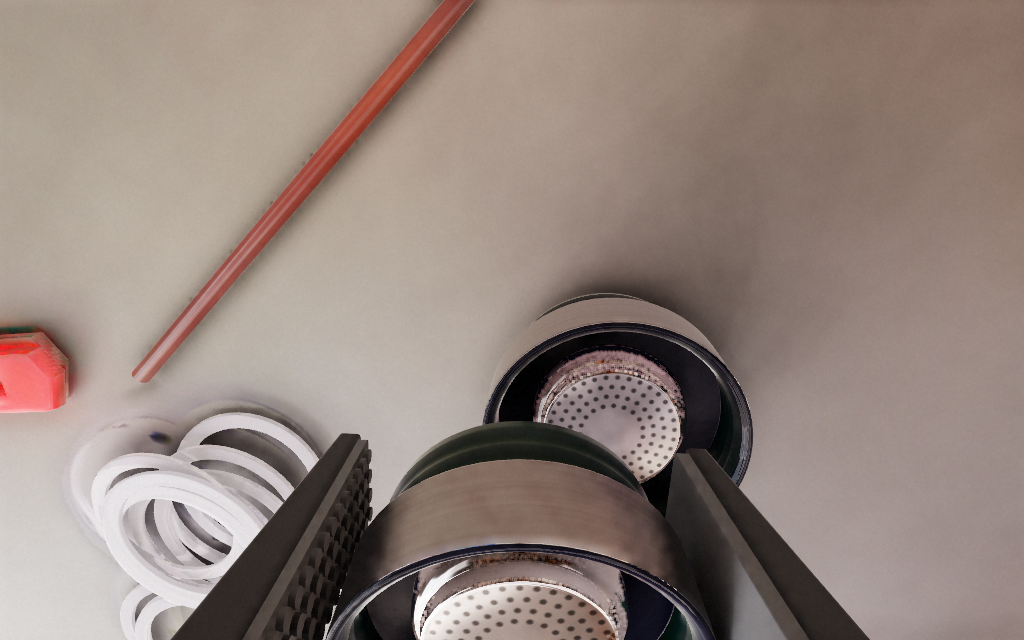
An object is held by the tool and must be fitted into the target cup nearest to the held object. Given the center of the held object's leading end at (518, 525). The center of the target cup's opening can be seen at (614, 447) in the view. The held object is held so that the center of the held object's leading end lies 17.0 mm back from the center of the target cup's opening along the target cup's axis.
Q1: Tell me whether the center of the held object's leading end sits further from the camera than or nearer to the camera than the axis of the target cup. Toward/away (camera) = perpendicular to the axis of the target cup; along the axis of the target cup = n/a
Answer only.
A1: Further
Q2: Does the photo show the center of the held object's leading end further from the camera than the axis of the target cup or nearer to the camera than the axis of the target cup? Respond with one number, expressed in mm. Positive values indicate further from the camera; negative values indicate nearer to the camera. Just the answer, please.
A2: 9
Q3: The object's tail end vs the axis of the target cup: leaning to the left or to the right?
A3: Right
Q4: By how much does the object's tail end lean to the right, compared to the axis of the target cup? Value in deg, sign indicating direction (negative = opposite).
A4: 3
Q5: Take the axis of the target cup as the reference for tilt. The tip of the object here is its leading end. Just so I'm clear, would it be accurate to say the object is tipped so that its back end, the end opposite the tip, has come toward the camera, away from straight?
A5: No
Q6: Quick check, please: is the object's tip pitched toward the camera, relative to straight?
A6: Yes
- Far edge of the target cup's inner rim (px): (614, 549)
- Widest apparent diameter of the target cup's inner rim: 258 px
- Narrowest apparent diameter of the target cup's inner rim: 218 px
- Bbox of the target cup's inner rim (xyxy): [488, 329, 746, 548]
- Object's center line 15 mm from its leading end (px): (519, 580)
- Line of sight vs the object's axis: 46 deg
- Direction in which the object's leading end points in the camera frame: [0.01, -0.42, 0.91]
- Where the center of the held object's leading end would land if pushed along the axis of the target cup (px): (522, 479)
